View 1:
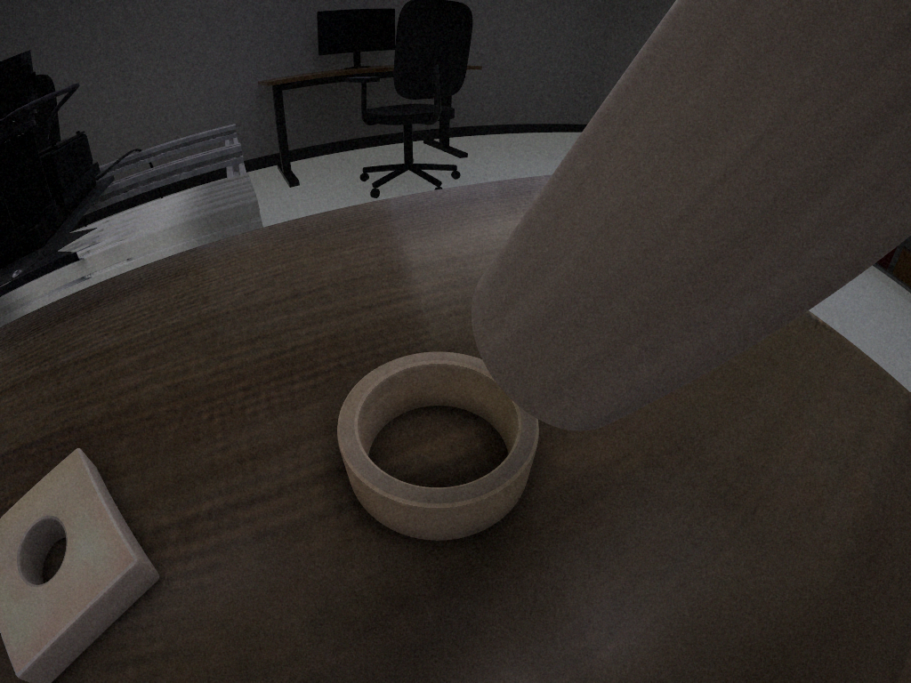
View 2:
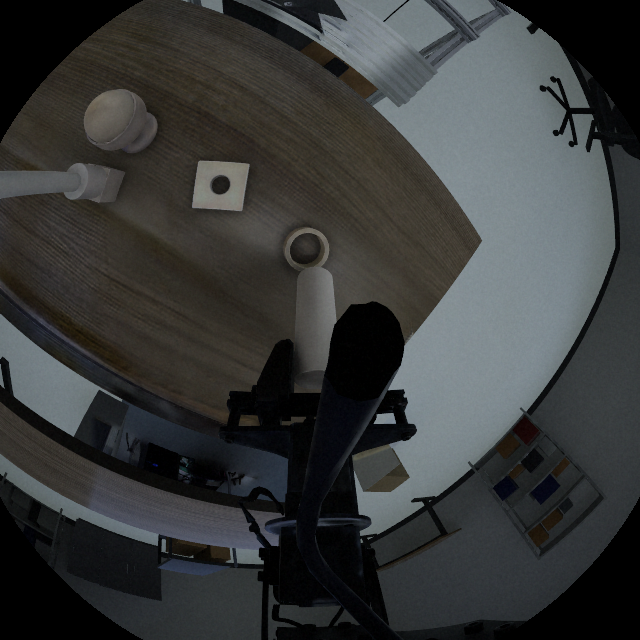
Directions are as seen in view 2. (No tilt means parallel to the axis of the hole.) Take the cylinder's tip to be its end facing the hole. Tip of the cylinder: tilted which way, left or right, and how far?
12° to the right

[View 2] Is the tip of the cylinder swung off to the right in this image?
Yes.

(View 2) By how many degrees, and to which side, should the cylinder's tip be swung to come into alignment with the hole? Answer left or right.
12 degrees, left

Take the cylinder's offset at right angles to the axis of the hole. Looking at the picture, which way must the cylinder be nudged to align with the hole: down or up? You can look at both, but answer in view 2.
Up

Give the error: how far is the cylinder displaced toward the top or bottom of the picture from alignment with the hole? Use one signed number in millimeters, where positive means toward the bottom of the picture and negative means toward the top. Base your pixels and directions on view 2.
+20.0 mm

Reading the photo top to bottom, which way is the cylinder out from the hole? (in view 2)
Toward the bottom

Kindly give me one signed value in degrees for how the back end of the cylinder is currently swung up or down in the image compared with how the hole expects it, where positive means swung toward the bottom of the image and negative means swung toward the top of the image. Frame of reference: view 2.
+26°

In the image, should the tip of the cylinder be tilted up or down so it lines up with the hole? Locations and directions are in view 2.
down

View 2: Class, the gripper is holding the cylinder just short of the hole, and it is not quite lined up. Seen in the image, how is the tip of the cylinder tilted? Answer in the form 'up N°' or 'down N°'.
up 26°
